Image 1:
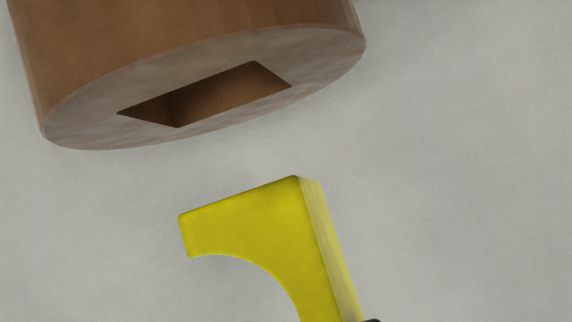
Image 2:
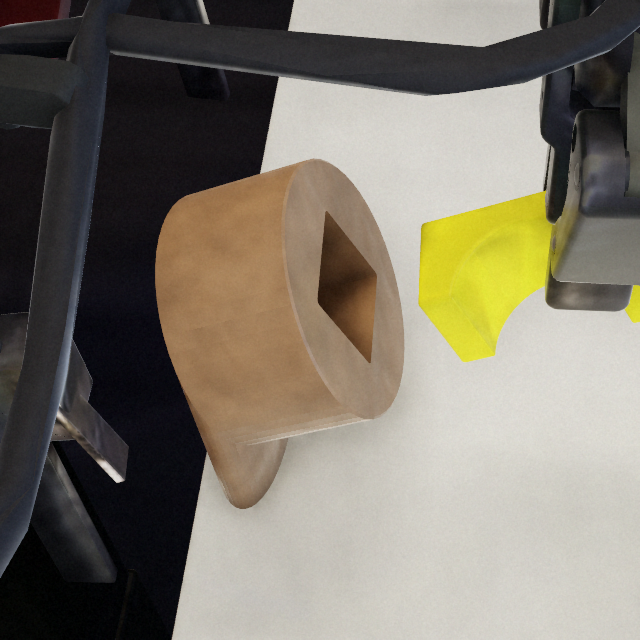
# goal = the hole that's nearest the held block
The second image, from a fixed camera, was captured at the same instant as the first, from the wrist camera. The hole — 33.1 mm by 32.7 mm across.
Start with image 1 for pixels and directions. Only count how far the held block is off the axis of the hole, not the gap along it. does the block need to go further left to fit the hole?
yes
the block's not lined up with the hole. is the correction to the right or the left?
to the left
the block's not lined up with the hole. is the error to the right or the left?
to the right
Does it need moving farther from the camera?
No.
